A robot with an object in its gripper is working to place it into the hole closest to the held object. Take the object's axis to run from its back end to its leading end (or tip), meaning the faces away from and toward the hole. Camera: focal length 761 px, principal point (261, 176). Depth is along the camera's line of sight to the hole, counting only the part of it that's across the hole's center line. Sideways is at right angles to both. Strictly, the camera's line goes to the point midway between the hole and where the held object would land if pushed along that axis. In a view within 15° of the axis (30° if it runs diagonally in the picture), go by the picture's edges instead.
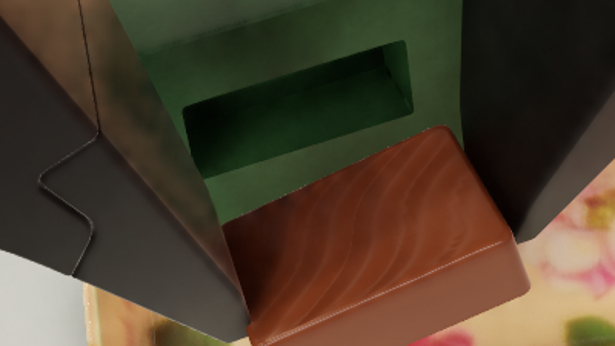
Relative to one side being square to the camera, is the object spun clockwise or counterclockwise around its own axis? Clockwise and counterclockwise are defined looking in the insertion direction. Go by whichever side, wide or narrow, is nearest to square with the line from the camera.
Counterclockwise
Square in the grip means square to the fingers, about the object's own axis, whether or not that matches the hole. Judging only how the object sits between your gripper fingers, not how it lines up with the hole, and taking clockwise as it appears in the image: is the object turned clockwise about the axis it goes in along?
No
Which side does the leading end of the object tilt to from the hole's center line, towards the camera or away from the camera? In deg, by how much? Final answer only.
5.3° towards
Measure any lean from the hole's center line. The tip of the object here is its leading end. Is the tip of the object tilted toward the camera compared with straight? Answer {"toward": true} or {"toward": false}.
{"toward": true}
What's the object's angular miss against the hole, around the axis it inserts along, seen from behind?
12.1 degrees counterclockwise
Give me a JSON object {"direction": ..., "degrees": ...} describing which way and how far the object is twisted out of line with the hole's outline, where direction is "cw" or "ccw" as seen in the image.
{"direction": "ccw", "degrees": 12.1}
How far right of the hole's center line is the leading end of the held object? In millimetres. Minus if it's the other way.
0.0
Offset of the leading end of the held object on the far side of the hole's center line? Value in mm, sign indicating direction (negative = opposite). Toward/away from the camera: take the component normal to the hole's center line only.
-0.3
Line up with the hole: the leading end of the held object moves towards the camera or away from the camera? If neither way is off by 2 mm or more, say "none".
none
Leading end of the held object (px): (337, 193)
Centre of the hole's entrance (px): (300, 111)
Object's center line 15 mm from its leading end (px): (378, 284)
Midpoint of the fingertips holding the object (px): (357, 276)
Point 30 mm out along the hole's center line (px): (370, 263)
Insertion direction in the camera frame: [-0.26, -0.70, 0.66]
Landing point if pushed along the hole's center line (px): (300, 110)
